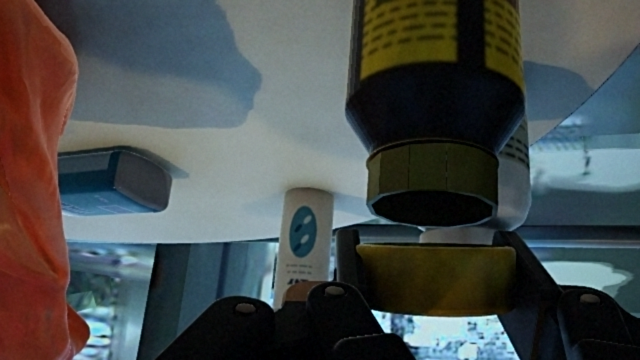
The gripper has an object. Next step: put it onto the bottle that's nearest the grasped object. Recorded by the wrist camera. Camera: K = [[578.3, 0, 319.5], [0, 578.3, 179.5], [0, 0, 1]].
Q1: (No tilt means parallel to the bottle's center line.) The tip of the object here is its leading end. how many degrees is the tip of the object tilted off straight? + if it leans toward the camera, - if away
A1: +16.0°
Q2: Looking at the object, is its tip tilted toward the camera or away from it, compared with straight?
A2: toward
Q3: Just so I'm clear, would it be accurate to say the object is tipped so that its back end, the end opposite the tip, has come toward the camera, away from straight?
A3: No
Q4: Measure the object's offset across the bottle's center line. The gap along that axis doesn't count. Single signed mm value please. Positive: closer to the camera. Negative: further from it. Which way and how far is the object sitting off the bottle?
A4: 3.5
